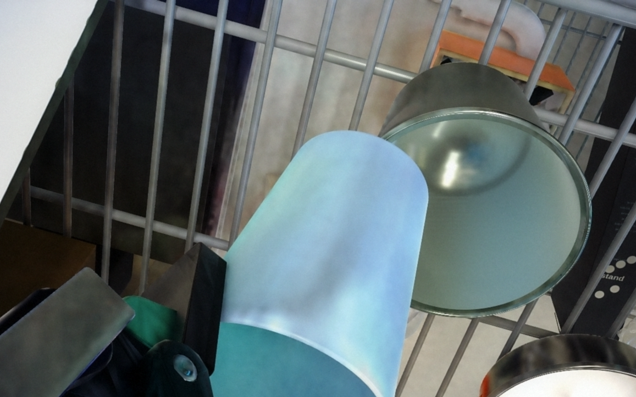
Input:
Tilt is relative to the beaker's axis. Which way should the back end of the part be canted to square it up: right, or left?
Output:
It should be canted right.
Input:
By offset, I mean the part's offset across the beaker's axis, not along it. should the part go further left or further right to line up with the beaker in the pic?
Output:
further right
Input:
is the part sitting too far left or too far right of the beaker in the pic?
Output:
too far left
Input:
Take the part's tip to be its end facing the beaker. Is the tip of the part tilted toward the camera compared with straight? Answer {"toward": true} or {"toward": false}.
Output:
{"toward": true}
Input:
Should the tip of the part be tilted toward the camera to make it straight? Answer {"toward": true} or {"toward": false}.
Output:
{"toward": false}
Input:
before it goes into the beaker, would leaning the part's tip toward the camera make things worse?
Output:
yes
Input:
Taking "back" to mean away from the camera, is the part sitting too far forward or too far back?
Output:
too far forward
